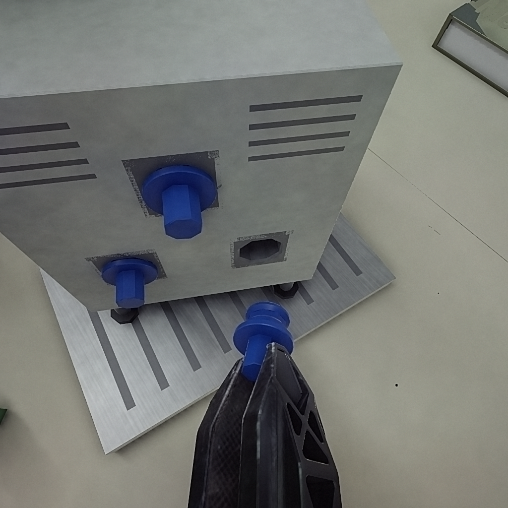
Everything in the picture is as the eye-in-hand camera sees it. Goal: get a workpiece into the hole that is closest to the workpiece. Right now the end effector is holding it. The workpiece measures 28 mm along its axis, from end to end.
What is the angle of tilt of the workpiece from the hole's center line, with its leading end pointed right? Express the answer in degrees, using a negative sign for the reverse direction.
16
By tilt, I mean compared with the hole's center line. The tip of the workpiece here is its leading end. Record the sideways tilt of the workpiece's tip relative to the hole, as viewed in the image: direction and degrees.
Right, 16°
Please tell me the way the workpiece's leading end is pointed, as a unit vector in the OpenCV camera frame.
[0.17, -0.61, 0.78]
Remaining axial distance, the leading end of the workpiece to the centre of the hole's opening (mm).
29.6 mm
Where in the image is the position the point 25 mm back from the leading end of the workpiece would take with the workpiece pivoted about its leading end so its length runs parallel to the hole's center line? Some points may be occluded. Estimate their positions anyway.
(281, 376)
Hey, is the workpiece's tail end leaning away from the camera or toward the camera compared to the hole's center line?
toward
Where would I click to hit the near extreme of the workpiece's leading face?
(268, 299)
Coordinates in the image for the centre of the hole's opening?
(260, 251)
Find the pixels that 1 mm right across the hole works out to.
2.2
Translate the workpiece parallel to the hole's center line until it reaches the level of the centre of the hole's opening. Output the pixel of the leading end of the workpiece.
(255, 251)
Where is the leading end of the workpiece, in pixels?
(268, 314)
